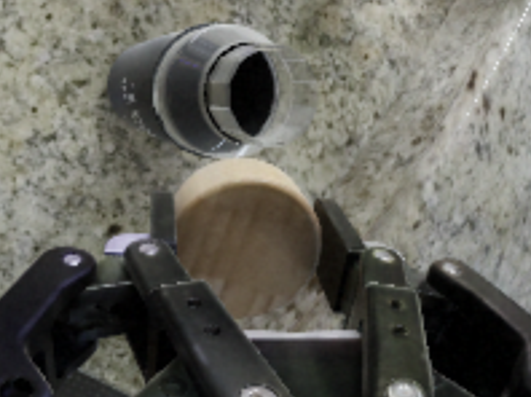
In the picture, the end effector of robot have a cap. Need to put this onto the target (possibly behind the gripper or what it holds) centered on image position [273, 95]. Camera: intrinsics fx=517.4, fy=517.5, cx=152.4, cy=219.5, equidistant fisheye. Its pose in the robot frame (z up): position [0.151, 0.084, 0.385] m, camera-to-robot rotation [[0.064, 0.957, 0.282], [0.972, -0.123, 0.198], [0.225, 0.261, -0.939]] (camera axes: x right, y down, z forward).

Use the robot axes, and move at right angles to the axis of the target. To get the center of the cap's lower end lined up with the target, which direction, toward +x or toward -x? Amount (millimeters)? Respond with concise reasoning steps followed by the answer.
Move toward the bottom of the picture ≈ -50.4 mm, along [0.92, -0.39, 0.00]
Move away from the viewer ≈ 10.6 mm, along [0.39, 0.92, 0.00]
x: -50.4 × 0.92 + 10.6 × 0.39 = -42.2 mm
Answer: 42.2 mm -x
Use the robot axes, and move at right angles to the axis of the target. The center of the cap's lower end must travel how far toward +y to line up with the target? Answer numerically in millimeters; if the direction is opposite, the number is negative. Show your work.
Move toward the bottom of the picture ≈ -50.4 mm, along [0.92, -0.39, 0.00]
Move away from the viewer ≈ 10.6 mm, along [0.39, 0.92, 0.00]
y: -50.4 × -0.39 + 10.6 × 0.92 = 29.4 mm
Answer: 29.4
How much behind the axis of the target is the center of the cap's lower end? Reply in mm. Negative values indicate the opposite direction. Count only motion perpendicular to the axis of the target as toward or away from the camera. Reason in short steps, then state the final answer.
Leading end at (237, 224), target at (273, 95)
Gap along the axis ≈ 29.2 mm
Pushed straight on, it lands at (209, 205)
Its miss has a component of 24.1 px toward the viewer
Scale that way ≈ 2.28 px/mm
Offset = 24.1 / 2.28 = 10.6 mm
Answer: -10.6
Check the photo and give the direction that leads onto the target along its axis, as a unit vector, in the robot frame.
[0.00, 0.00, -1.00]
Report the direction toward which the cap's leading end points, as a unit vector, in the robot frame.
[-0.11, 0.24, -0.96]
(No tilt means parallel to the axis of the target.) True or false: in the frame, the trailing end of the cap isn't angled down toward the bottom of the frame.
False
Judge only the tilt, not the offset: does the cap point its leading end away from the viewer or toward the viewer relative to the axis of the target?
Away
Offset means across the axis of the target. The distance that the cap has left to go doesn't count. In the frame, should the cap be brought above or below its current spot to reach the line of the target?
Above
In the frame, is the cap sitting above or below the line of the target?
Below
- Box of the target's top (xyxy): [224, 43, 318, 147]
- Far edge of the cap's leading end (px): (298, 247)
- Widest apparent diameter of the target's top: 104 px
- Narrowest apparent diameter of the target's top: 93 px
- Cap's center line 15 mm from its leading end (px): (243, 243)
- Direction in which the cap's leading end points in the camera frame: [0.01, -0.39, 0.92]
